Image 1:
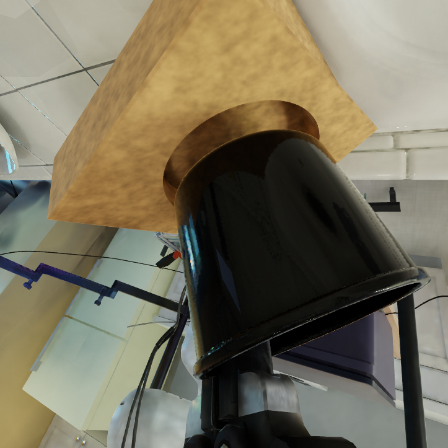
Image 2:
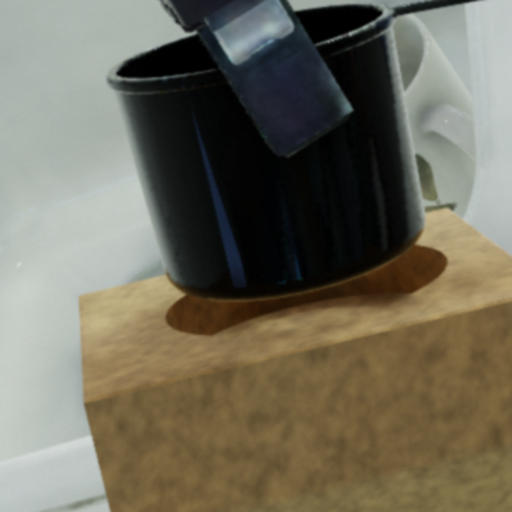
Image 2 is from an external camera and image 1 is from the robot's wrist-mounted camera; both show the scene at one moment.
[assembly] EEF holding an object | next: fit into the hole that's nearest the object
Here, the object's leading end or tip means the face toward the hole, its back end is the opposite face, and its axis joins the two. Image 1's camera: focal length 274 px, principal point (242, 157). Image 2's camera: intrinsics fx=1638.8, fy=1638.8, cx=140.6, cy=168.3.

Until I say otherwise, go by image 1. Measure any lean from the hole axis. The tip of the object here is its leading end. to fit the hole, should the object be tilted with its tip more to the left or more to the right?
left
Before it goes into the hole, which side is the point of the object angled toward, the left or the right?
It's angled toward the right.
